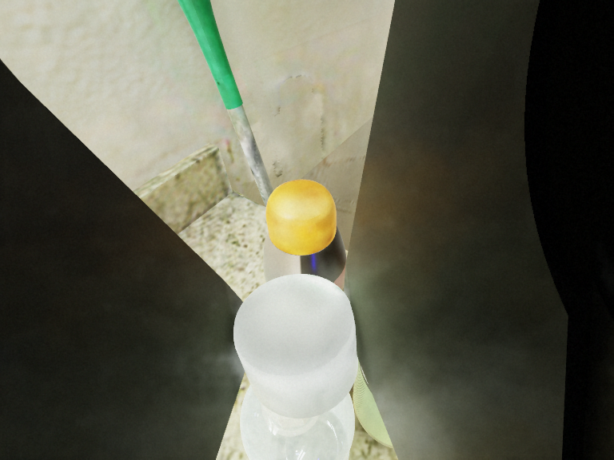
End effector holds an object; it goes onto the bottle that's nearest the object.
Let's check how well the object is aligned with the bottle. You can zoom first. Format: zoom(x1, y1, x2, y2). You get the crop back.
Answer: zoom(200, 210, 450, 460)
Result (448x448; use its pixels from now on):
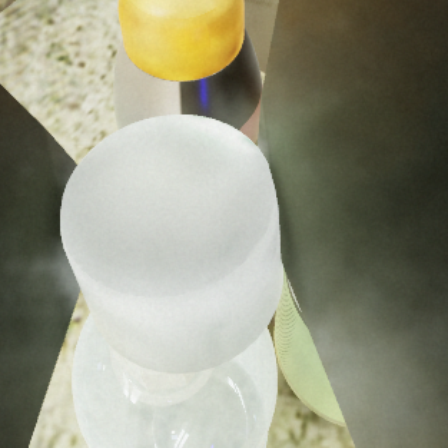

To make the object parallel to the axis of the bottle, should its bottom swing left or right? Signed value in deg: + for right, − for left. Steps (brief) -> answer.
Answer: Bottom at [184, 269]
10 mm back along its center line: [175, 230]
If it were straight, that would be at [179, 242]
The difference has a component of 4.0 px left
At about 7.34 px/mm, that's 4.0 / 7.34 = 0.5 mm
Its rear end leans asin(0.5 / 10) = 3° that way, so its bottom points right
Answer: -3

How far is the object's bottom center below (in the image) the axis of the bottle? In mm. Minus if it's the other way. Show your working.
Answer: Bottom at [184, 269], bottle at [156, 320]
Gap along the axis ≈ 56.8 mm
Pushed straight on, it lands at [203, 361]
Its miss has a component of 42.2 px down in the image
Scale that way ≈ 4.85 px/mm
Offset = 42.2 / 4.85 = 8.7 mm
Answer: +8.7

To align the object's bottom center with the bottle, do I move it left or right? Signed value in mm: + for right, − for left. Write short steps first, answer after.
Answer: Bottom at [184, 269], bottle at [156, 320]
Gap along the axis ≈ 56.8 mm
Pushed straight on, it lands at [203, 361]
Its miss has a component of 47.8 px right
Scale that way ≈ 4.4 px/mm
Offset = 47.8 / 4.4 = 10.9 mm
Answer: -10.9

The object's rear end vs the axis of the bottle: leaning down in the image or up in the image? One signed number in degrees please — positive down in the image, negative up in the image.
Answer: -10
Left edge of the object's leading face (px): [88, 274]
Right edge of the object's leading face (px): [283, 264]
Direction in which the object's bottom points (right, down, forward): [0.12, 0.78, 0.61]
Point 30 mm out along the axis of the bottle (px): [139, 274]
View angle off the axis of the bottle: 17°
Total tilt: 11°
